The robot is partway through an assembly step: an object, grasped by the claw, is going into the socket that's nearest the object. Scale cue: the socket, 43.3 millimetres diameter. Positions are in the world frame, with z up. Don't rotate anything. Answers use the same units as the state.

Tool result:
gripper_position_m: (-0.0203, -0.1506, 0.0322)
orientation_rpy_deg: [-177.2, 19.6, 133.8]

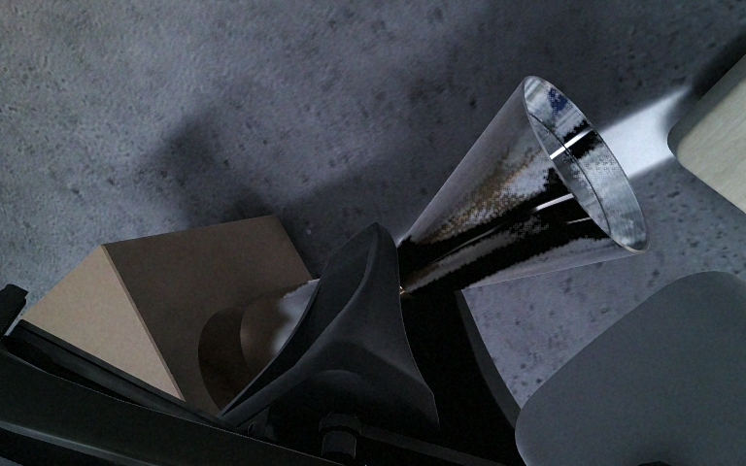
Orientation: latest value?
[-177.2, 19.6, 133.8]
